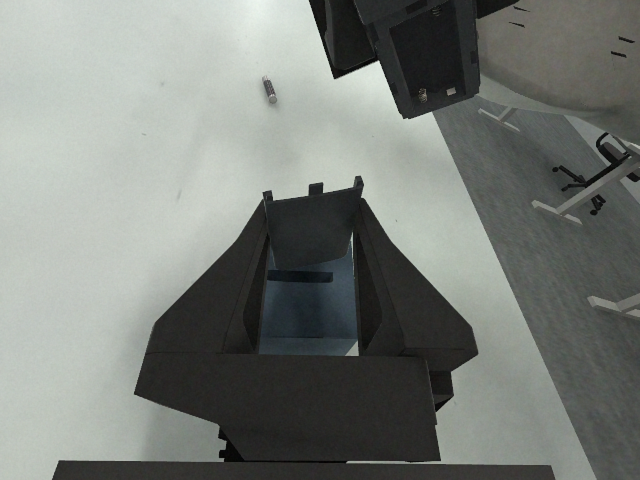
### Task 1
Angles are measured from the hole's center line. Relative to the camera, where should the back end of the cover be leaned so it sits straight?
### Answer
Away from the camera
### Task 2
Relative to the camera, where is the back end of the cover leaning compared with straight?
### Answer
Toward the camera
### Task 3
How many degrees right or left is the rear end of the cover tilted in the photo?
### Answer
4° left.
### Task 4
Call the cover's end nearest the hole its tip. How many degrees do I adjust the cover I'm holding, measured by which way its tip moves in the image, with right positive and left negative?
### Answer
-4°
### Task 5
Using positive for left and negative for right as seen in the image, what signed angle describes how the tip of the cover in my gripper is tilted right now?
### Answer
-4°
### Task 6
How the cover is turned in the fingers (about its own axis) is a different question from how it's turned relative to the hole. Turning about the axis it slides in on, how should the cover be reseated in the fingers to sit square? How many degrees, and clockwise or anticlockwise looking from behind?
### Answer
14 degrees clockwise
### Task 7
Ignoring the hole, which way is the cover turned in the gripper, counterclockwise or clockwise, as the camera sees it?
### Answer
It's turned counterclockwise in the gripper.
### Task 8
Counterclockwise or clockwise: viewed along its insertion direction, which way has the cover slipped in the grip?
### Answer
It has slipped counterclockwise in the grip.
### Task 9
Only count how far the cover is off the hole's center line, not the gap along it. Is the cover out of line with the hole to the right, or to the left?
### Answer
right
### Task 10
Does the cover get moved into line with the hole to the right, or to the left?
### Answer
left
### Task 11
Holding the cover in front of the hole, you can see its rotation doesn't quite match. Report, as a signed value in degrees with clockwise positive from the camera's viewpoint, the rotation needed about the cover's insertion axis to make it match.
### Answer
+13 degrees
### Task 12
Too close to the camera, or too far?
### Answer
Too far.
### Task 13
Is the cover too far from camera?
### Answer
Yes
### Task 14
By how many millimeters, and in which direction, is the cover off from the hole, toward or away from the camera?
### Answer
2.8 mm away from the camera
